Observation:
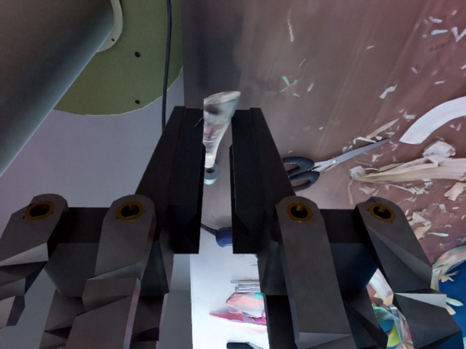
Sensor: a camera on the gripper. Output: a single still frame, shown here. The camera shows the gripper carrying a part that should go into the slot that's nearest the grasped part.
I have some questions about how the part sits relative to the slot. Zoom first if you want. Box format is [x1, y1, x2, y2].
[140, 110, 240, 210]
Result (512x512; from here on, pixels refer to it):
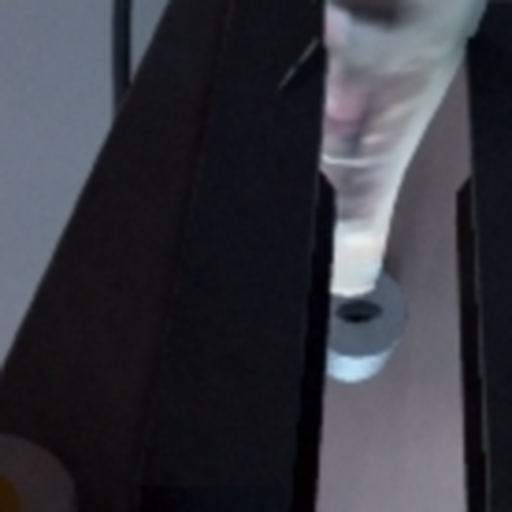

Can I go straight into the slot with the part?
No. Swing the part's back end 4° up in the image, pivoting on its leading end. Move the part 2.2 mm right and 2.8 mm down in the image. Then guide it straight in.
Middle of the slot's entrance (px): (358, 311)
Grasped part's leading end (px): (351, 286)
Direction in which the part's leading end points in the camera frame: [-0.10, 0.06, 0.99]
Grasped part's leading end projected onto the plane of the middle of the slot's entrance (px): (348, 298)
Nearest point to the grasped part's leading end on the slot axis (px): (361, 300)
